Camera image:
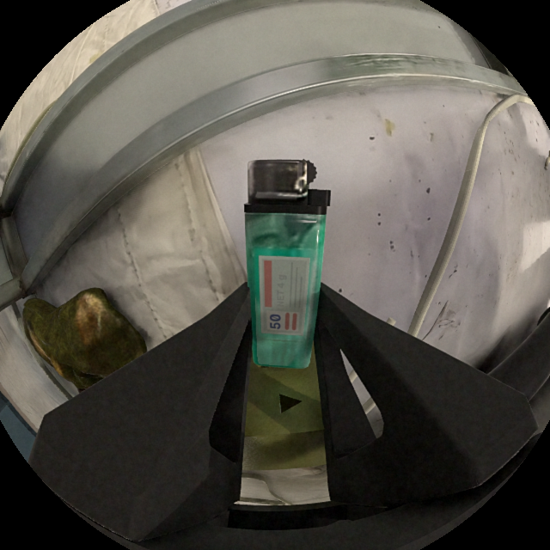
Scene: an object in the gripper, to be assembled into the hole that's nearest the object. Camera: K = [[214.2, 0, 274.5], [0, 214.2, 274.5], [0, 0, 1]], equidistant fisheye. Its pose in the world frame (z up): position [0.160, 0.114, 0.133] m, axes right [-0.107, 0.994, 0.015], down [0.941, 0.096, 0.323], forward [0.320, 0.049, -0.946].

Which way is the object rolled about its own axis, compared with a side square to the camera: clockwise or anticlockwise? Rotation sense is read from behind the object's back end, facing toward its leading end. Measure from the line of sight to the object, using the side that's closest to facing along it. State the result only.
clockwise
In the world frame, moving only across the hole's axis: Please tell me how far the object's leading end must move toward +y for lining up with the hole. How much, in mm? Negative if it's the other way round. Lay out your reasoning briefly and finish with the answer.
Move to the right ≈ 0.8 mm, along [-0.18, 0.98, 0.00]
Move further from the camera ≈ 6.5 mm, along [0.00, 0.00, -1.00]
y: 0.8 × 0.98 + 6.5 × 0.0 = 0.8 mm
=> 0.8
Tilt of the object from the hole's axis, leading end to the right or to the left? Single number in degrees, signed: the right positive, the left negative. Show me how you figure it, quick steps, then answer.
Leading end at (281,359)
50 mm back along its center line: (284,251)
If it were straight, that would be at (273,248)
The difference has a component of 10.8 px to the right
At about 2.94 px/mm, that's 10.8 / 2.94 = 3.7 mm
Its back end leans asin(3.7 / 50) = 4° that way, so its leading end points to the left
=> -4
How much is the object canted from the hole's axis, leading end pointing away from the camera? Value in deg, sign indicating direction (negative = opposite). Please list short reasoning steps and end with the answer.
If it were straight, the object would be seen about 48° from end-on
It's seen about 43° from end-on
Its back end leans 48 - 43 = 5° nearer to the camera, so its leading end points further from the camera
=> 5
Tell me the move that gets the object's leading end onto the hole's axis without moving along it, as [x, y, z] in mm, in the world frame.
[-0.1, 0.7, -6.5]
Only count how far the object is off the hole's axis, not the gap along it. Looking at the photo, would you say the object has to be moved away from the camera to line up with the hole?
Yes
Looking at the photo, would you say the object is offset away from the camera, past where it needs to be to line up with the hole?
No
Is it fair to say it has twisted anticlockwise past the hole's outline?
No
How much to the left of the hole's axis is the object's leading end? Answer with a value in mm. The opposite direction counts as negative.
0.8
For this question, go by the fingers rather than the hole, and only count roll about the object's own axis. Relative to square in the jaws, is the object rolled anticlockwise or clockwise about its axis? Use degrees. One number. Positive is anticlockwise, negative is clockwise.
-7
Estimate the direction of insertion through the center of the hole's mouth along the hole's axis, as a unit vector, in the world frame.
[0.98, 0.18, 0.00]
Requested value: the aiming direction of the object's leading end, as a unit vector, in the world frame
[0.99, 0.10, -0.10]
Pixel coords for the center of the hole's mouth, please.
(283,358)
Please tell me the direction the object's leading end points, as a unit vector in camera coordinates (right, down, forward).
[0.00, 0.91, 0.41]
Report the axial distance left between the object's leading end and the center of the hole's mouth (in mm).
4.8 mm
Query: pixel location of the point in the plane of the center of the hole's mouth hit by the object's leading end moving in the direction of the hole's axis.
(282,367)
